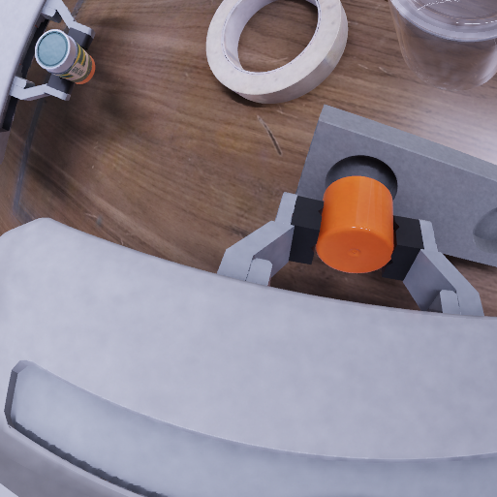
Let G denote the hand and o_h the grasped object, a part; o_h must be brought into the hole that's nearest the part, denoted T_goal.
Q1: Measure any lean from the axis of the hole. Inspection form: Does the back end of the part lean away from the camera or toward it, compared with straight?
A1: The back end leans 9° away from the camera.
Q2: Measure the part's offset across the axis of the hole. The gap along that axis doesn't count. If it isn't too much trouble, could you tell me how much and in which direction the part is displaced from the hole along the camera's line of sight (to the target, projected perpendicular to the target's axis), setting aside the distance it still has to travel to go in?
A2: 3.2 mm toward the camera
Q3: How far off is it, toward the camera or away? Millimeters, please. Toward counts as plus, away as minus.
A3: +3.2 mm
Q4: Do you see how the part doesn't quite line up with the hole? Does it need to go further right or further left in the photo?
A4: It needs to go further right.
